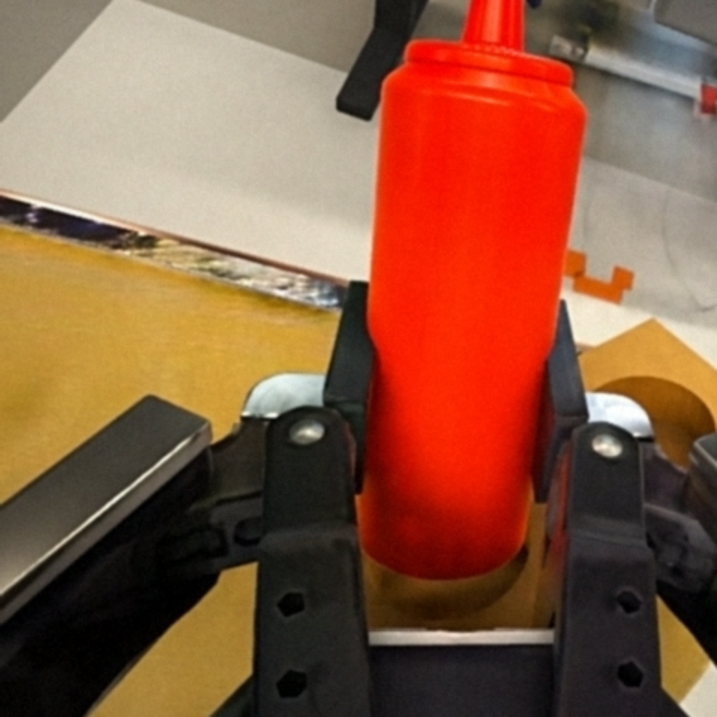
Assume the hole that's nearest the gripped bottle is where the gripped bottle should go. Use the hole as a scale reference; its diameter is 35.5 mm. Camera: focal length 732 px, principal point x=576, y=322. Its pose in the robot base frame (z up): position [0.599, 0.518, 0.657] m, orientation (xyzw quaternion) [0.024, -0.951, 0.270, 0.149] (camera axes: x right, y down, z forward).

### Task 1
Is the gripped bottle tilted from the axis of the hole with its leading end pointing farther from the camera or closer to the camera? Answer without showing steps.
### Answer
Closer
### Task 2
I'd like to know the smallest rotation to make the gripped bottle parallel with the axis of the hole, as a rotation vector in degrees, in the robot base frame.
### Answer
[-24, 9, 10]
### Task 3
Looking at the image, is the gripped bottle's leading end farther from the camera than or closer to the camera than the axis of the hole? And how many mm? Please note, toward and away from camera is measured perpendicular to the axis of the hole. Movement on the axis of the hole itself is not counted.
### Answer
5 mm closer
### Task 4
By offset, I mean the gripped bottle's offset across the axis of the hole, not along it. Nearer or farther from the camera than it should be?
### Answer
nearer
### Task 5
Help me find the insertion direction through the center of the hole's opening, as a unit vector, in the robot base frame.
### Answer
[-0.28, 0.30, -0.91]
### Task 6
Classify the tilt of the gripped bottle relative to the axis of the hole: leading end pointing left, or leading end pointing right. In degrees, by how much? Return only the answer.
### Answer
16° left
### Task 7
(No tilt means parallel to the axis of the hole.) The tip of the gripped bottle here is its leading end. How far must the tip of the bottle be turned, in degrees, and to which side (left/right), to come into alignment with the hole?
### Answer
16 degrees, right
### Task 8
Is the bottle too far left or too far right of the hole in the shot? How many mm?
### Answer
Left, 2 mm
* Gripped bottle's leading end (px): x=440, y=535
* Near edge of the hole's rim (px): x=466, y=616
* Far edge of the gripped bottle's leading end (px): x=422, y=494
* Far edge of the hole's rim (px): x=434, y=477
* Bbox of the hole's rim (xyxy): [366, 474, 531, 620]
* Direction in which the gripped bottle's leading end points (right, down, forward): [-0.14, 0.96, 0.26]
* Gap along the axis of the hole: 11 mm
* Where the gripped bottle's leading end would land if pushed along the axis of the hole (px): x=447, y=565
